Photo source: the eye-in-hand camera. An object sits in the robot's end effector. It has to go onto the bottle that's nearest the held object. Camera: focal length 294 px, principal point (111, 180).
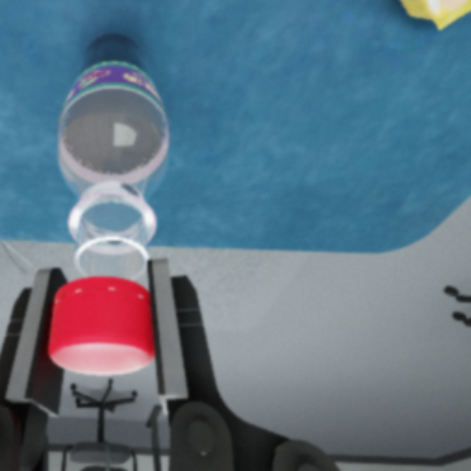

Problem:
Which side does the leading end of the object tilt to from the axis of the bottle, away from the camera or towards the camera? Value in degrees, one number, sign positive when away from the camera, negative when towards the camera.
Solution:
-6
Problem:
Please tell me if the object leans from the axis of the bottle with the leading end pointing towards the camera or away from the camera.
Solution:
towards
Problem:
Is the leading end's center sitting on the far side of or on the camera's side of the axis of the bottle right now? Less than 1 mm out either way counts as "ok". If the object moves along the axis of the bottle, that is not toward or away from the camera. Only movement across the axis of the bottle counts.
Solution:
far side
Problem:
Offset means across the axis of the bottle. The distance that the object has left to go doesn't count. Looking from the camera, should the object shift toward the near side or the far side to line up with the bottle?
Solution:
Near side
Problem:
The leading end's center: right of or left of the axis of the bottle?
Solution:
left
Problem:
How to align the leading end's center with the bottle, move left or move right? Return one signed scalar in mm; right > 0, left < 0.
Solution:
2.4
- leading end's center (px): (103, 300)
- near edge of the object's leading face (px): (103, 275)
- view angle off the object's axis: 65°
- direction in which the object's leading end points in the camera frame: [0.01, -0.68, 0.74]
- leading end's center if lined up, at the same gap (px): (111, 288)
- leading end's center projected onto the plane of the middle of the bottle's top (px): (104, 274)
